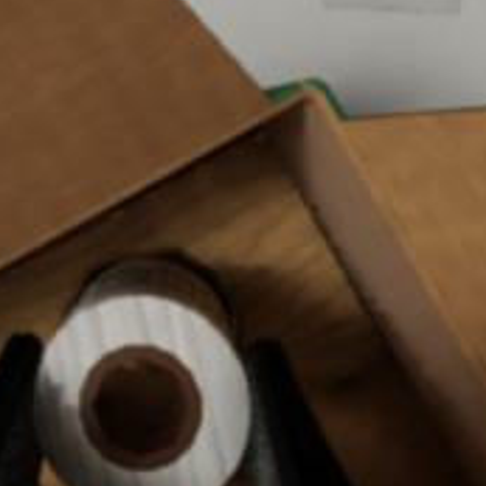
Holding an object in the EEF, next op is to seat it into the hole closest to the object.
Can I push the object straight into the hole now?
Not yet. Swing the object's back end 4° to the far side, pivoting on its leading end. Then guide it straight in.
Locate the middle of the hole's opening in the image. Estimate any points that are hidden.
[151, 337]
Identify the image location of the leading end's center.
[149, 341]
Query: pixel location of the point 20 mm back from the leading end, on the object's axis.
[146, 364]
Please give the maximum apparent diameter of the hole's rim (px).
184
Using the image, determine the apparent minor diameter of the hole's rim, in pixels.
175
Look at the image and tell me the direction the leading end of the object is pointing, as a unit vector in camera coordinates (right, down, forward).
[0.09, 0.09, 0.99]
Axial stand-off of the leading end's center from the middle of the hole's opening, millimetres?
3.8 mm
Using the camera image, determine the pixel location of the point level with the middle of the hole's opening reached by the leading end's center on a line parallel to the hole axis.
[149, 335]
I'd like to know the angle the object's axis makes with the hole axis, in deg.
4
